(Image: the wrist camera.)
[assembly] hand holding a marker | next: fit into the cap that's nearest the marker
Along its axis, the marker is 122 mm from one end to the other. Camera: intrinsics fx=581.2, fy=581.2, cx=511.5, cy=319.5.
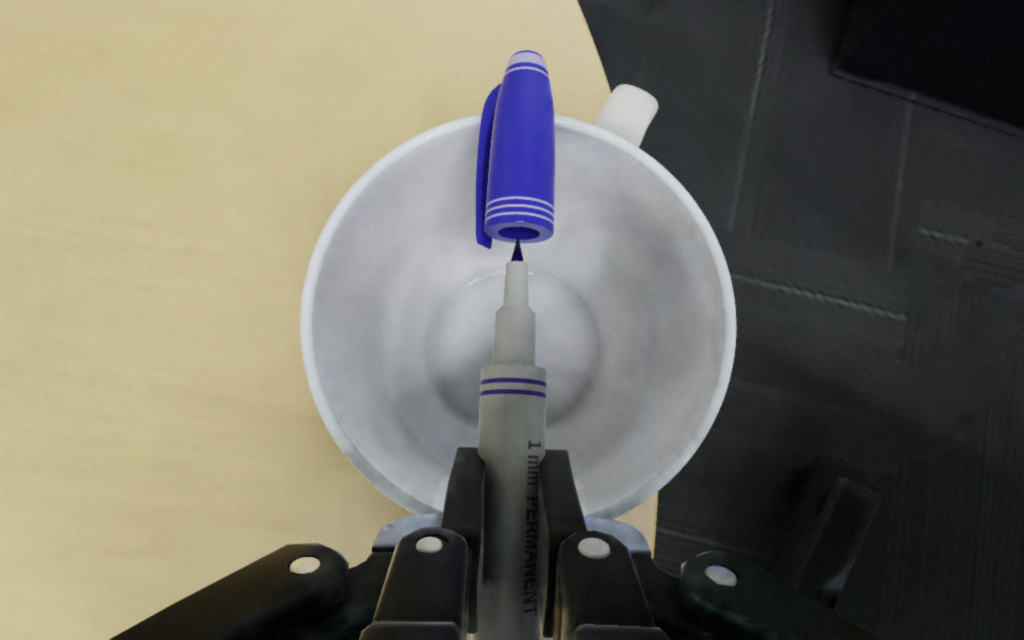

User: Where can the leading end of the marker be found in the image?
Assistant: [518, 235]

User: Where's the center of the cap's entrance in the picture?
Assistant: [518, 233]

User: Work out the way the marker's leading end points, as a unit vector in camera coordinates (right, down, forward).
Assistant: [0.03, -0.97, 0.25]

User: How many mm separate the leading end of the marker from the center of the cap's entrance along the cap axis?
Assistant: 1.5 mm

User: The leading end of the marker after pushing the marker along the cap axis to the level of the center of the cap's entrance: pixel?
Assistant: [518, 229]

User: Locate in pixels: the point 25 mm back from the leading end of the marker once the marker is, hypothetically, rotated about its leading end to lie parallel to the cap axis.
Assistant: [513, 331]

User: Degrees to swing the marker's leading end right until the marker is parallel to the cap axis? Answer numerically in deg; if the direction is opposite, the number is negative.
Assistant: 1

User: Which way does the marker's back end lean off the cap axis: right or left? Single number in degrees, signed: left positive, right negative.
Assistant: -1

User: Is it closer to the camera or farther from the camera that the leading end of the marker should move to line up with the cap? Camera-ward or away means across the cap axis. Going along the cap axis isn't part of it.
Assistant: Farther

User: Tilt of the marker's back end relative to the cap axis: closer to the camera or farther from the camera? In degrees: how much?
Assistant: 5 degrees closer
